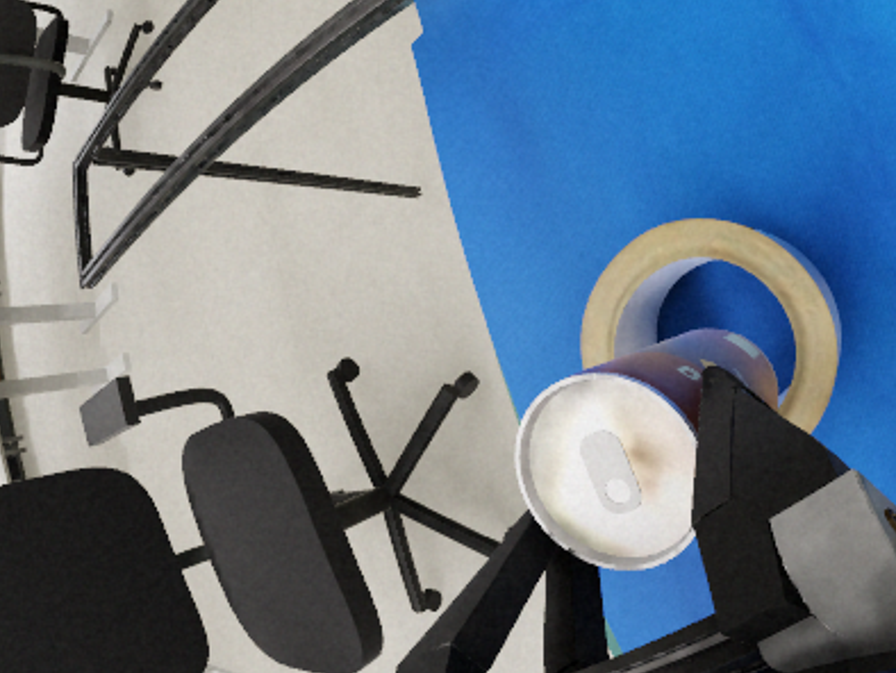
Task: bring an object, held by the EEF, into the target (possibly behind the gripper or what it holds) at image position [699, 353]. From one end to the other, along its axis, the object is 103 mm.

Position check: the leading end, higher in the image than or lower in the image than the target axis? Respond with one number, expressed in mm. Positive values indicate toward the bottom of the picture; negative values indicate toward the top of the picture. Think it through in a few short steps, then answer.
Leading end at [715, 391], target at [699, 353]
Gap along the axis ≈ 4.3 mm
Pushed straight in, it lands at [718, 389]
Its miss has a component of 34.8 px toward the bottom of the picture
Scale that way ≈ 2.43 px/mm
Offset = 34.8 / 2.43 = 14.3 mm
So: 14.3
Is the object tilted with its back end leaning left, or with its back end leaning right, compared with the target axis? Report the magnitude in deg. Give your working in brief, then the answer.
Leading end at [715, 391]
50 mm back along its center line: [675, 423]
If it were straight, that would be at [677, 425]
The difference has a component of 2.5 px left
At about 3.01 px/mm, that's 2.5 / 3.01 = 0.8 mm
Its back end leans asin(0.8 / 50) = 1° that way, so its leading end points right
So: 1° left
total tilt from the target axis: 1°
